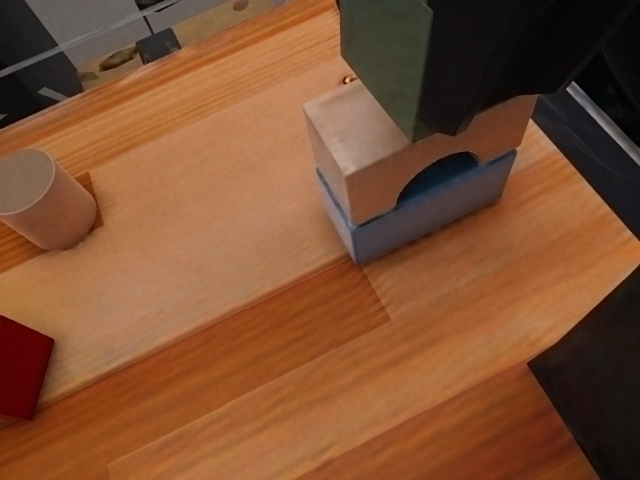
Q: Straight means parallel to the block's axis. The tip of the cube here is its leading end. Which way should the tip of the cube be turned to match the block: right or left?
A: Right
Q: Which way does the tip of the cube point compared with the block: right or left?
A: Left
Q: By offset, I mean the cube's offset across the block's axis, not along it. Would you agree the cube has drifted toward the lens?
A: Yes
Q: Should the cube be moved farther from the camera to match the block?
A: Yes
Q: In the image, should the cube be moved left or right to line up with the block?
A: Left
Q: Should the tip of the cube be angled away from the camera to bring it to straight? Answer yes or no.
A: yes
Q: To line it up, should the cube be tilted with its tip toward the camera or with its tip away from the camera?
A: Tilt it 3.3° with its tip away from the camera.
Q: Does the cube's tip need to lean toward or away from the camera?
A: It needs to lean away from the camera.
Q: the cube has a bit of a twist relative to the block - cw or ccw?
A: ccw
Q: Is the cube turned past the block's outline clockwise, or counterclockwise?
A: counterclockwise
